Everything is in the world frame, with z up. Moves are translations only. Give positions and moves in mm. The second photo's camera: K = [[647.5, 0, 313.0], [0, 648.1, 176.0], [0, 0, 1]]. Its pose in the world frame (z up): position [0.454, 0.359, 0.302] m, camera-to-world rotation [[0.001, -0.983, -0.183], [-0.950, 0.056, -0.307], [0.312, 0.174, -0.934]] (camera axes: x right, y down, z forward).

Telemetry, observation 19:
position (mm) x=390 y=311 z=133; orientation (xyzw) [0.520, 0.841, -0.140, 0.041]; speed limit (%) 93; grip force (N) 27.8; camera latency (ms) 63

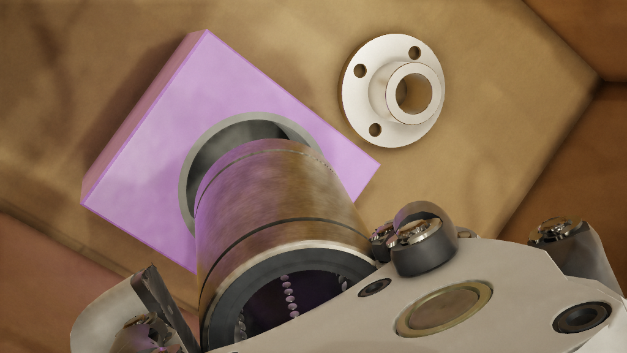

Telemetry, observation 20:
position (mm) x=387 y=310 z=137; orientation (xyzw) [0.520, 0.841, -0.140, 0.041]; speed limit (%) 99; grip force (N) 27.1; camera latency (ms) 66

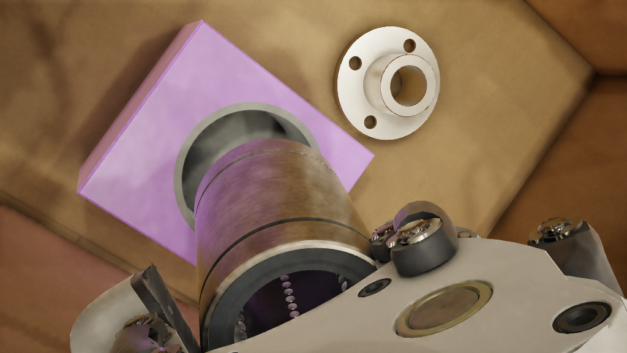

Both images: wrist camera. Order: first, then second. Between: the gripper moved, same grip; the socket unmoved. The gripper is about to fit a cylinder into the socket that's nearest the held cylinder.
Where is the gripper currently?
x=387 y=310 z=137
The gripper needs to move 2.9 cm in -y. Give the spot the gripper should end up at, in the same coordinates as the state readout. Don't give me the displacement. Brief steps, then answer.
Now at x=387 y=310 z=137
Move by x=0 y=-29 z=0
x: 387 + 0 = 387
y: 310 - 29 = 281
z: 137 + 0 = 137
So: x=387 y=281 z=137
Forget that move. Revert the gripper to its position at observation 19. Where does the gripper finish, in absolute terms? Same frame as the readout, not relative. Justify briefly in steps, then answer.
Now at x=387 y=310 z=137
Move by x=3 y=1 z=-4
x: 387 + 3 = 390
y: 310 + 1 = 311
z: 137 - 4 = 133
So: x=390 y=311 z=133
